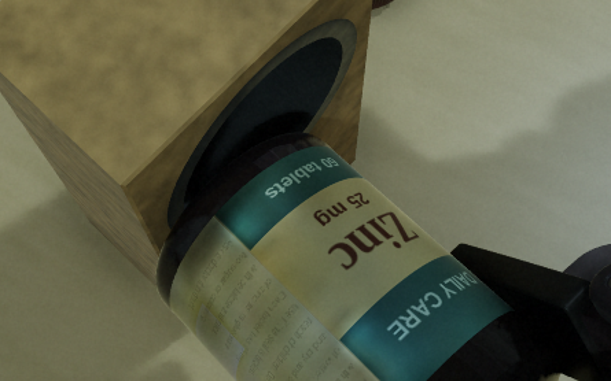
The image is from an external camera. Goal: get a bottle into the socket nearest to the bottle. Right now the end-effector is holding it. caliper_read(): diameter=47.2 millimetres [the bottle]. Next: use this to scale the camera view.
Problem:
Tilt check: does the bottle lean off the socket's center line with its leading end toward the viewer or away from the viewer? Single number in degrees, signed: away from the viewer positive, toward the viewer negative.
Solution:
7.7
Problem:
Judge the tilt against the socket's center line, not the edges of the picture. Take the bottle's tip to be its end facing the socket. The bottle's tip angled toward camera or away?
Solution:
away
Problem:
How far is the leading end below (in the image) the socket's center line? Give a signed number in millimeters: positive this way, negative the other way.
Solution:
17.3
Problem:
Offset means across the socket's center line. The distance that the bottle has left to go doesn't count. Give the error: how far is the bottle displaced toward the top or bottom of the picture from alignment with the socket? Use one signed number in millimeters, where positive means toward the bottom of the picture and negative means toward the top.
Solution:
+17.3 mm
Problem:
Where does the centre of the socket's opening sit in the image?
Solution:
[266, 130]
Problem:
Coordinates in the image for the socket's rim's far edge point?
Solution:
[286, 153]
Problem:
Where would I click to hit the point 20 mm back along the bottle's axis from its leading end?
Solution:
[300, 277]
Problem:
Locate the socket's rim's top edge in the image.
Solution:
[341, 44]
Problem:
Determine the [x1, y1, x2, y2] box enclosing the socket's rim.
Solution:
[184, 37, 342, 217]
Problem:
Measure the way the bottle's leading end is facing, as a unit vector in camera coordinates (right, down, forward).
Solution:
[-0.66, -0.60, 0.46]
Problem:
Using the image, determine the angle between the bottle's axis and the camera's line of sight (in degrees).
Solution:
67.2
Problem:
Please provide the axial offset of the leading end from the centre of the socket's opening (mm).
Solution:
5.5
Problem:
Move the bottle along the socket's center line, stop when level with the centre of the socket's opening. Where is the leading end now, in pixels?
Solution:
[217, 196]
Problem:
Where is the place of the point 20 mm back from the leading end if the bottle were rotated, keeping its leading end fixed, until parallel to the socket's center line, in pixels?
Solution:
[305, 276]
